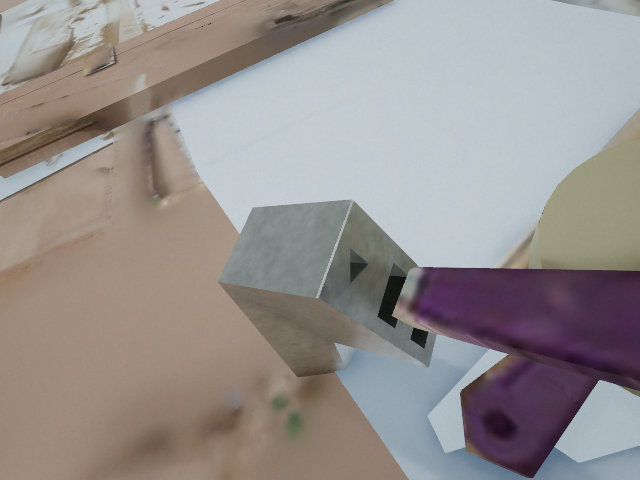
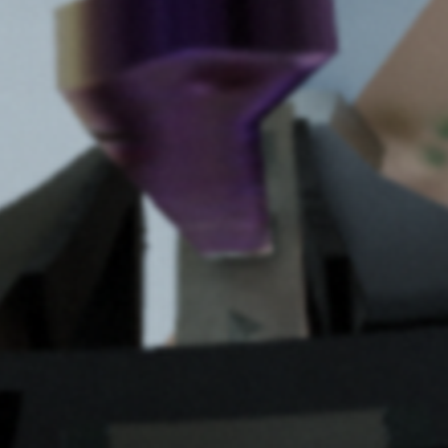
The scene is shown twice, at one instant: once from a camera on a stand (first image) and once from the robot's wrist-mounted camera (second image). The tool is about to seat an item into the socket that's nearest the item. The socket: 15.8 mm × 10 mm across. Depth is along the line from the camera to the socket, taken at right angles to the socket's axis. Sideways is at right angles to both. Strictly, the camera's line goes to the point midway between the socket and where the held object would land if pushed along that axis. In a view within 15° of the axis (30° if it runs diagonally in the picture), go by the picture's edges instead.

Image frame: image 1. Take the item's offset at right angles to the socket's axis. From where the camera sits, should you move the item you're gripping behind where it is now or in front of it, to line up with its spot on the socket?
Behind
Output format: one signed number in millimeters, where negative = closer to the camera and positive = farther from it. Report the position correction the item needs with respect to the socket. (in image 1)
1.6
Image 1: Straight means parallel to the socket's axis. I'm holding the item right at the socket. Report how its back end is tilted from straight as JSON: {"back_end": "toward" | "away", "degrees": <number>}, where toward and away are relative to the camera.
{"back_end": "toward", "degrees": 13}
